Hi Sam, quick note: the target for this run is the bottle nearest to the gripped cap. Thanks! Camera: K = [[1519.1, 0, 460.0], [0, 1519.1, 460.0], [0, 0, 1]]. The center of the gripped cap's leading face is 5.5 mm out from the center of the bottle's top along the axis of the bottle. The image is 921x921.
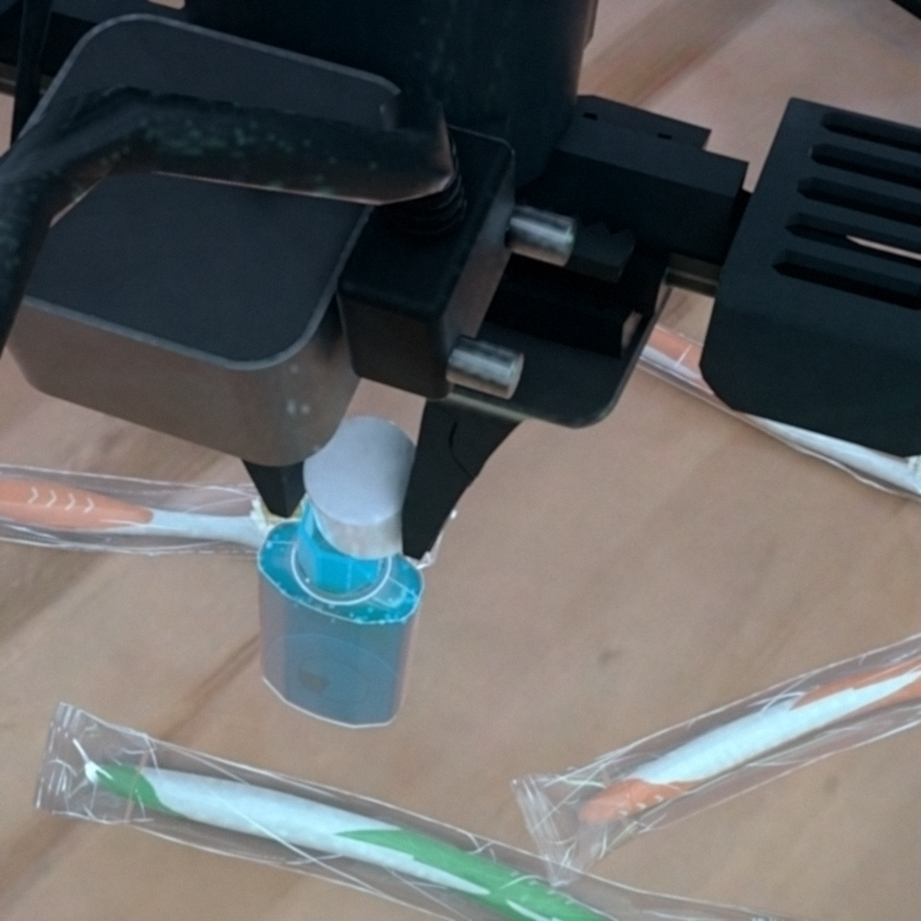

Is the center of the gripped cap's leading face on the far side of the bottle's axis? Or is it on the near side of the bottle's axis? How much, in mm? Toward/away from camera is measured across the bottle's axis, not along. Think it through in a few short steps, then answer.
Lower end at [373, 503], bottle at [343, 523]
Gap along the axis ≈ 5.5 mm
Pushed straight on, it lands at [371, 516]
Its miss has a component of 9.1 px to the far side
Scale that way ≈ 4.5 px/mm
Offset = 9.1 / 4.5 = 2.0 mm
=> 2.0 mm to the far side
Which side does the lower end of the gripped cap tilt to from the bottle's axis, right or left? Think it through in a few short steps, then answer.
Lower end at [373, 503]
10 mm back along its center line: [367, 485]
If it were straight, that would be at [375, 479]
The difference has a component of 7.9 px left
At about 5.29 px/mm, that's 7.9 / 5.29 = 1.5 mm
Its back end leans asin(1.5 / 10) = 9° that way, so its lower end points right
=> right
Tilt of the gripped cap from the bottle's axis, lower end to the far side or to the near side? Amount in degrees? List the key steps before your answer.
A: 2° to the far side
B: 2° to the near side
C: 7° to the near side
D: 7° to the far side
Lower end at [373, 503]
10 mm back along its center line: [367, 485]
If it were straight, that would be at [375, 479]
The difference has a component of 6.2 px to the near side
At about 4.64 px/mm, that's 6.2 / 4.64 = 1.3 mm
Its back end leans asin(1.3 / 10) = 7° that way, so its lower end points to the far side
=> D
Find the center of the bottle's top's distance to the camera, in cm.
30.1 cm
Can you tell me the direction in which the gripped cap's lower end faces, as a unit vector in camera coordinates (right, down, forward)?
[0.06, 0.37, 0.93]
